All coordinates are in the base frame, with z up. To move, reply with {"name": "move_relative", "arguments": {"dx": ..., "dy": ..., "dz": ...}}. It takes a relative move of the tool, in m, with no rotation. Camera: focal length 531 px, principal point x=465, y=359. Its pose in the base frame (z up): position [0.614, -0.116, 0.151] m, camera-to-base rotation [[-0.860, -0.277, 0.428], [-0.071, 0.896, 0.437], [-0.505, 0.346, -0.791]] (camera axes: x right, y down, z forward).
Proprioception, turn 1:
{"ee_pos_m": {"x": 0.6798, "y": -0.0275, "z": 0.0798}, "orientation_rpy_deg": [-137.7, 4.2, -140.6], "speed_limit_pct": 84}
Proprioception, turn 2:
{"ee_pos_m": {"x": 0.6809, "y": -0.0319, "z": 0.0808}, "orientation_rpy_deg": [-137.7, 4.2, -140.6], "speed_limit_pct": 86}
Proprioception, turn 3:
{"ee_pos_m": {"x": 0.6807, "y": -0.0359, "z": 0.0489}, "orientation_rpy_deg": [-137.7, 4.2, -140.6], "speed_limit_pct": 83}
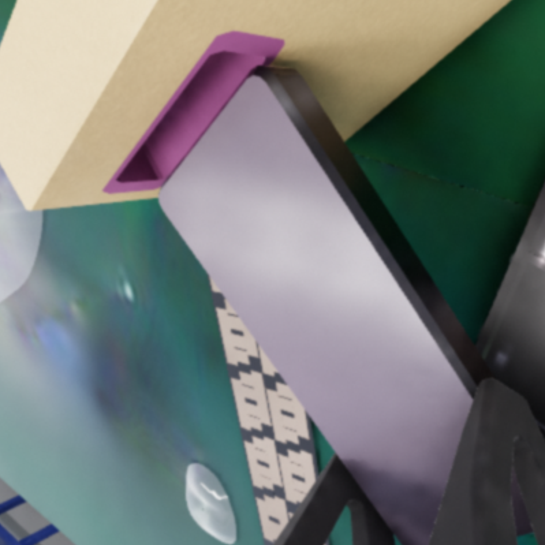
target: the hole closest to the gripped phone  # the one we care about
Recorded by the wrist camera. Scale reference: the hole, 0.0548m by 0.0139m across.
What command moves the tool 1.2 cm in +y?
{"name": "move_relative", "arguments": {"dx": 0.0000, "dy": 0.0120, "dz": 0.0000}}
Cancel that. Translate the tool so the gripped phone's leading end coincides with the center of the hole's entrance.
{"name": "move_relative", "arguments": {"dx": 0.0047, "dy": -0.0011, "dz": 0.0044}}
